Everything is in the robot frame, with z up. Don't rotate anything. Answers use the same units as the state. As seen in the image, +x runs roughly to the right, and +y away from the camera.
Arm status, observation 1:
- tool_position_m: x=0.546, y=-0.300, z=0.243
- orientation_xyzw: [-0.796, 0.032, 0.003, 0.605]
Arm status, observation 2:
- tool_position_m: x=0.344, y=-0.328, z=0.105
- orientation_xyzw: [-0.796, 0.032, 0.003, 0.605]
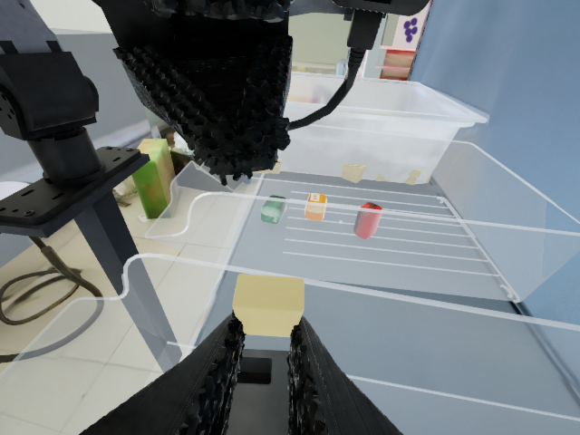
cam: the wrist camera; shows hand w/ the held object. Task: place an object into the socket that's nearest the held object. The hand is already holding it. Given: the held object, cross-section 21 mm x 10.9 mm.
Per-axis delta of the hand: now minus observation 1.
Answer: x=-0.202, y=-0.028, z=-0.138
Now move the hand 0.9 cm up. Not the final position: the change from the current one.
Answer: x=0.000, y=0.000, z=0.009
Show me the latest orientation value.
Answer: [-0.796, 0.032, 0.003, 0.605]
